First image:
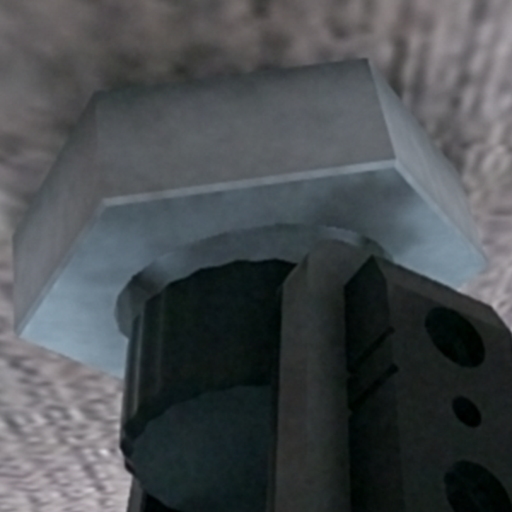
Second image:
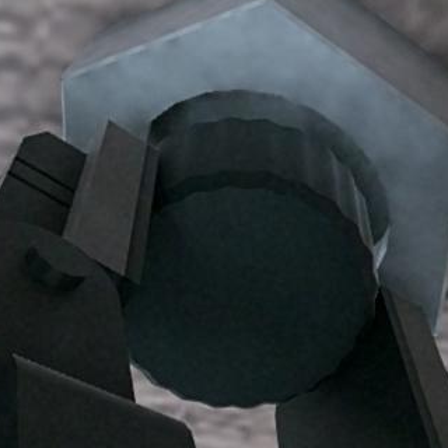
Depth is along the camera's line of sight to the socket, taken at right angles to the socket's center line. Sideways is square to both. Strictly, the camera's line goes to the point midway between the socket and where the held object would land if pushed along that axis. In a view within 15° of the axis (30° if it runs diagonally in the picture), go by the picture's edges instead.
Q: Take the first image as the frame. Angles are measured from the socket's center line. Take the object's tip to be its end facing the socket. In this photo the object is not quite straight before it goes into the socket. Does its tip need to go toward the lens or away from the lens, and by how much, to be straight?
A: Toward the lens, 14°

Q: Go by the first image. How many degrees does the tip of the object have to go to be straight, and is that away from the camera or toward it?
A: 14°, toward the camera

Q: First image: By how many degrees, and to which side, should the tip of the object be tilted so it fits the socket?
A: 7° to the left

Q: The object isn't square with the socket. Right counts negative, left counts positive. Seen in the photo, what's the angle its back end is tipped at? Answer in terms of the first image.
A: 7°
